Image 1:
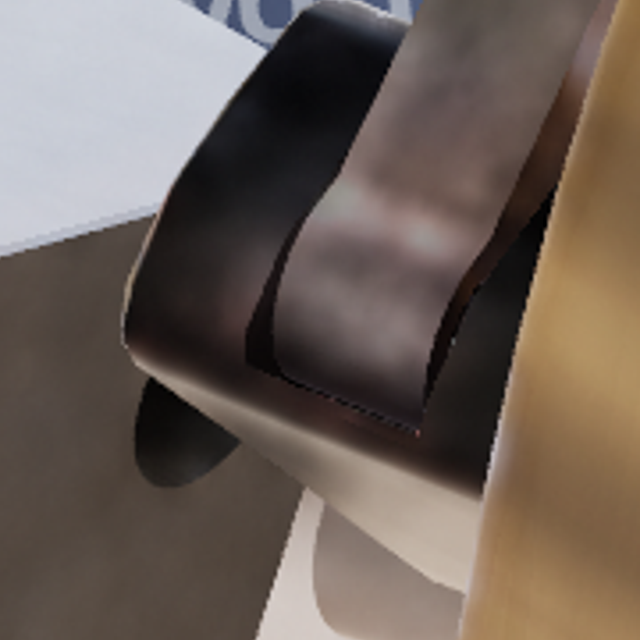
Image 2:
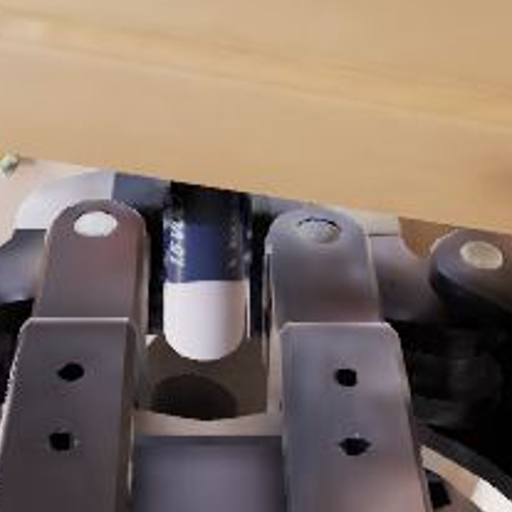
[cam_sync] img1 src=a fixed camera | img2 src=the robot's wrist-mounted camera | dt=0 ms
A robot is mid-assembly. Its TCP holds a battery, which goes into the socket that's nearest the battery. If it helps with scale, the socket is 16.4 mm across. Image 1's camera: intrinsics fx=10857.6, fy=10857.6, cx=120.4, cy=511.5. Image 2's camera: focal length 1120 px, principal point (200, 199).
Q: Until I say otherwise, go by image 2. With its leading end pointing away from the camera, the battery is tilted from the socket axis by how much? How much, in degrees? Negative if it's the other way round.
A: +10

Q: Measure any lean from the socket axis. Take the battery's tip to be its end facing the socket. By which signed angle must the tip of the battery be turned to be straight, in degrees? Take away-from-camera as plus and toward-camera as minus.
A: -10°
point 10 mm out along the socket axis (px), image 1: (339, 444)
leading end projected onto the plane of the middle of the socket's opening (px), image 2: (195, 382)
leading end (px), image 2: (204, 336)
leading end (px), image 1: (353, 523)
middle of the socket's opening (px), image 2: (193, 405)
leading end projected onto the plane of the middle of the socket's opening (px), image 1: (217, 442)

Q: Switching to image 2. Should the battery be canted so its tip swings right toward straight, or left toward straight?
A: Left

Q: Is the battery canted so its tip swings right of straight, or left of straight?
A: Right
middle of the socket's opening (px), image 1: (217, 373)

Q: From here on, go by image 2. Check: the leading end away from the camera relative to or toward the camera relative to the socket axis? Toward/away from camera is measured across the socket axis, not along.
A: away
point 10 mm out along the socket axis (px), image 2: (201, 363)
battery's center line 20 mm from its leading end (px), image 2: (205, 257)

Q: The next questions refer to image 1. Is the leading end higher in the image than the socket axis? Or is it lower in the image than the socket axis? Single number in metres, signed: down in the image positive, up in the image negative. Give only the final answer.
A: +0.004
